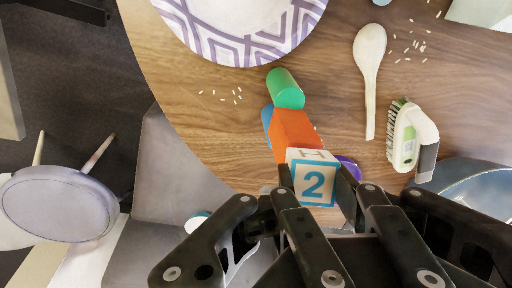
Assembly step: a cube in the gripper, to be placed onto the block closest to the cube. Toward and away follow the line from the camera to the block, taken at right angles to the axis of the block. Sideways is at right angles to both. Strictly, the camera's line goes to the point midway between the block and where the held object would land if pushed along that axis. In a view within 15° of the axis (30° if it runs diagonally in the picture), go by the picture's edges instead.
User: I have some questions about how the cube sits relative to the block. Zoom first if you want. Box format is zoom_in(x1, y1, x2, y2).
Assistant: zoom_in(250, 120, 350, 220)
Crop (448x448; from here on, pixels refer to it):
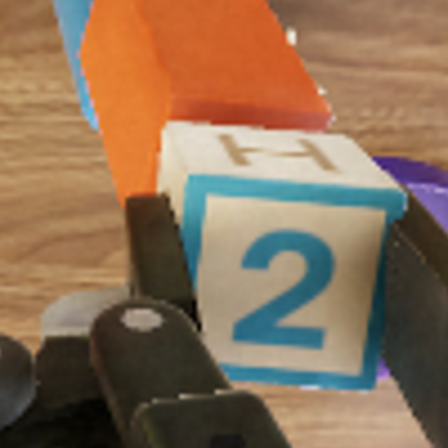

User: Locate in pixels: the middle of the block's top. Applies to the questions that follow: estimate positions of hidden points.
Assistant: [228, 173]

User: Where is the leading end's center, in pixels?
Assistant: [245, 215]

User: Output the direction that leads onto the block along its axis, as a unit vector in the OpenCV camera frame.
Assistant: [-0.11, -0.56, 0.82]

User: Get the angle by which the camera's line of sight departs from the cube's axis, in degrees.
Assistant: 21

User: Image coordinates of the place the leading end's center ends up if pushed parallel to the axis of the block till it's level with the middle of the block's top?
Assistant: [228, 176]

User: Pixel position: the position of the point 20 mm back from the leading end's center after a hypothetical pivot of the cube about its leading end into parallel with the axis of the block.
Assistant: [281, 301]

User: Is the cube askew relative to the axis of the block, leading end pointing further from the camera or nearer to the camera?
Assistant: further

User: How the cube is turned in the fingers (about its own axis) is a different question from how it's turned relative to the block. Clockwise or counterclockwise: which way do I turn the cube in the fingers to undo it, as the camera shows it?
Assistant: counterclockwise

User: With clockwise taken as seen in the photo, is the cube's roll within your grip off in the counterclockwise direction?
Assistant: No

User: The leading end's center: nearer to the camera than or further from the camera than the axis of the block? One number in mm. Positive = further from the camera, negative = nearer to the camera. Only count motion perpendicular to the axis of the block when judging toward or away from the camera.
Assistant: +0.6

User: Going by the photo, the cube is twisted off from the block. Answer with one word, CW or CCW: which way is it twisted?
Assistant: CCW

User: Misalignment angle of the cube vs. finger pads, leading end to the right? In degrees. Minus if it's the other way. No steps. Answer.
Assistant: 0
